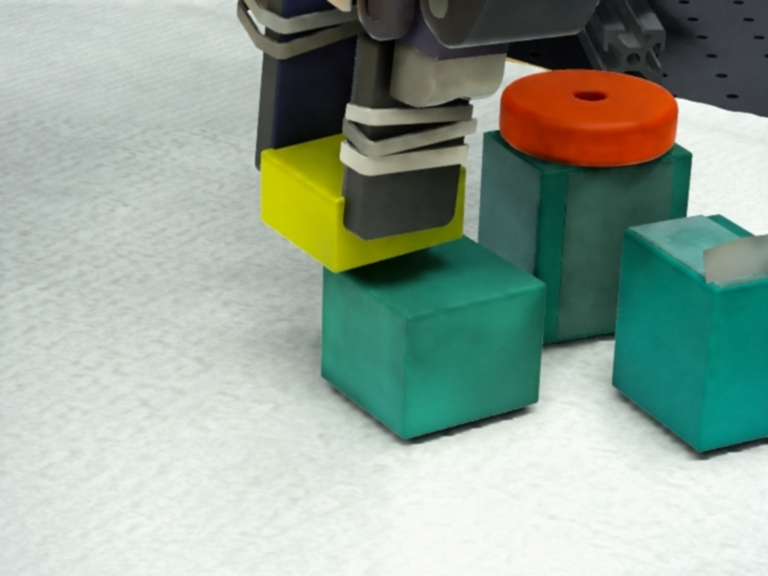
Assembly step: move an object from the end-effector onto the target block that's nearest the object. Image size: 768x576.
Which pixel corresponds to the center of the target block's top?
(433,270)
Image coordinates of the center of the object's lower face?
(361,230)
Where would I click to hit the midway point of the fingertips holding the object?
(352,197)
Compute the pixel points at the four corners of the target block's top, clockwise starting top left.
(320,257), (457,228), (549,283), (408,316)
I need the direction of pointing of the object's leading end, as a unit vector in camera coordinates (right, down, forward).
[-0.03, 0.89, 0.46]
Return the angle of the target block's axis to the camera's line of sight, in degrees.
67 degrees
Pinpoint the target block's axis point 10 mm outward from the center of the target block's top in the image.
(435,221)
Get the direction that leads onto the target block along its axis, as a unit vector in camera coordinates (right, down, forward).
[-0.03, 0.91, 0.40]
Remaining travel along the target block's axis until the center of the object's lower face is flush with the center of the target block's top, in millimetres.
5.9 mm
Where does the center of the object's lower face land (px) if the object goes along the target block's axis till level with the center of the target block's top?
(360,258)
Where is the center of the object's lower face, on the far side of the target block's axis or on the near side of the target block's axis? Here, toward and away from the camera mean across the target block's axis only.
far side
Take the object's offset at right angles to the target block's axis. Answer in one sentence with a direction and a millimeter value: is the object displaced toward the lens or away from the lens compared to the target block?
It is displaced 4.5 mm away from the lens.
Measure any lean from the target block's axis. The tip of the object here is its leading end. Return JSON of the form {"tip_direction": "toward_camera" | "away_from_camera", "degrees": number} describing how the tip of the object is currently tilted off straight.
{"tip_direction": "away_from_camera", "degrees": 3}
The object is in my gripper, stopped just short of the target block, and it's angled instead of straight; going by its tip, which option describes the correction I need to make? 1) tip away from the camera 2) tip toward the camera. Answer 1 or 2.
2
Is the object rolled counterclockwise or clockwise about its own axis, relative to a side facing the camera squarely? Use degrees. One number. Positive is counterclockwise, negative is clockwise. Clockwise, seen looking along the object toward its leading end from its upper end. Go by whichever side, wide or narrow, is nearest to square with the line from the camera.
34
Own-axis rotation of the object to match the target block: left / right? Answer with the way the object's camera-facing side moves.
left
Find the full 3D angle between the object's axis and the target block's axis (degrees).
3 degrees
